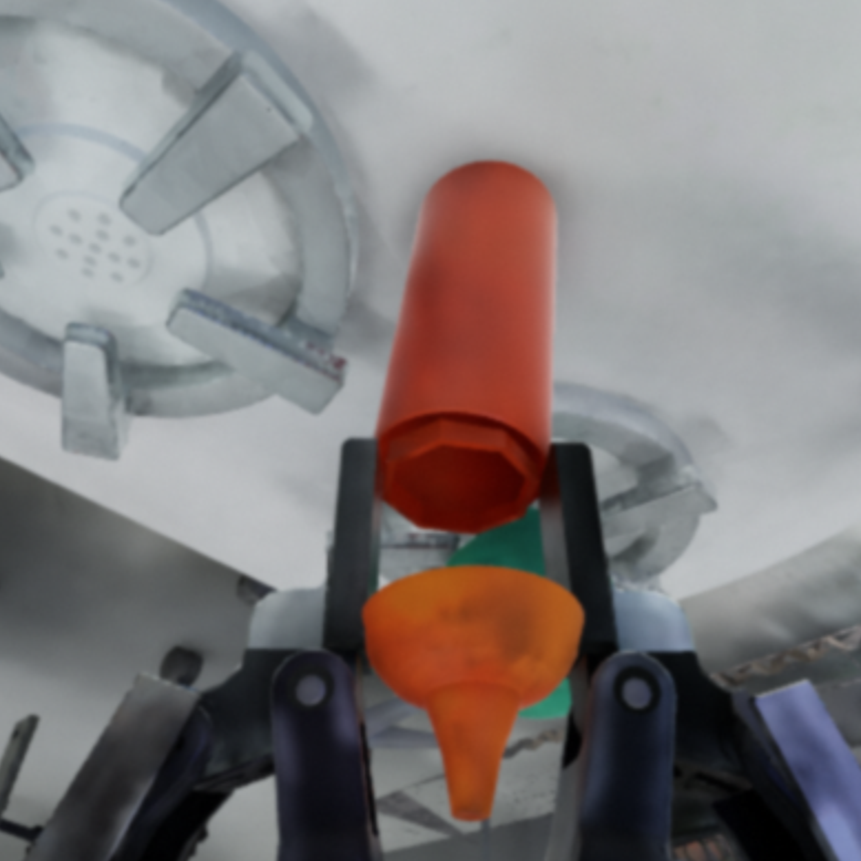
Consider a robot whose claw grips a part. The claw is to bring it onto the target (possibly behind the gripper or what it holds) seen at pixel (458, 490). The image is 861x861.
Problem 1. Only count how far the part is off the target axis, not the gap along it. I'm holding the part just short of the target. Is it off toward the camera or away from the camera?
It's off toward the camera.

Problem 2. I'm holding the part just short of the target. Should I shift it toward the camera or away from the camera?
I should shift it away from the camera.

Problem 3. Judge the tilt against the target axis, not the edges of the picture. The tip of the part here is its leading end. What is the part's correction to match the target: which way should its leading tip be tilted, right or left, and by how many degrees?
Right, 3.1 degrees

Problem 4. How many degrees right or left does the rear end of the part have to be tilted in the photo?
3.1° left.

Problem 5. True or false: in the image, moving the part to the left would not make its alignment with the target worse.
True
